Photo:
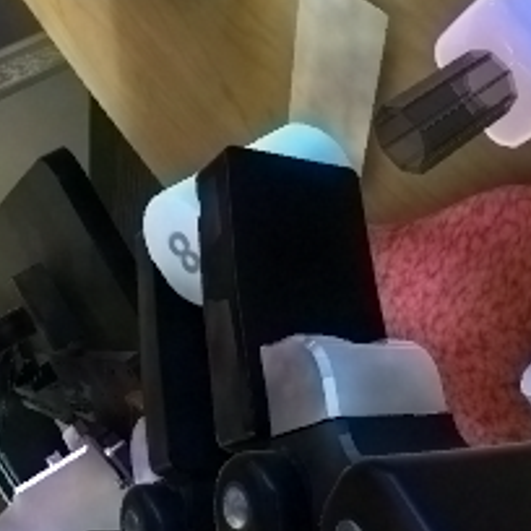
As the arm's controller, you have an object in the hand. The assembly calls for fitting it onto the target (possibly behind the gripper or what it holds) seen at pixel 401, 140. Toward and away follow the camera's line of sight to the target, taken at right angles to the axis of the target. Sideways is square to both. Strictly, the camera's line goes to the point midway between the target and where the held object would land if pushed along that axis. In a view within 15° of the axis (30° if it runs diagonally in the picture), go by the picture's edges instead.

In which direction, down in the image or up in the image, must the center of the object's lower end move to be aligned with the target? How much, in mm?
Down, 3.2 mm
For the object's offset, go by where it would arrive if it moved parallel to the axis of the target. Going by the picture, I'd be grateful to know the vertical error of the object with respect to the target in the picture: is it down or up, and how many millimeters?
Up, 3.2 mm
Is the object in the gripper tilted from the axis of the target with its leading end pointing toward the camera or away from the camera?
Away
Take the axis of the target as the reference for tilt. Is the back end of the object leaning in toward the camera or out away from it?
toward
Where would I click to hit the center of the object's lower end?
(310, 176)
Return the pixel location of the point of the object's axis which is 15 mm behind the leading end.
(246, 216)
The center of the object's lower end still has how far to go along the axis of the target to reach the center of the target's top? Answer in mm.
18.5 mm
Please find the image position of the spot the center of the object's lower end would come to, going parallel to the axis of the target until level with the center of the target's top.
(391, 124)
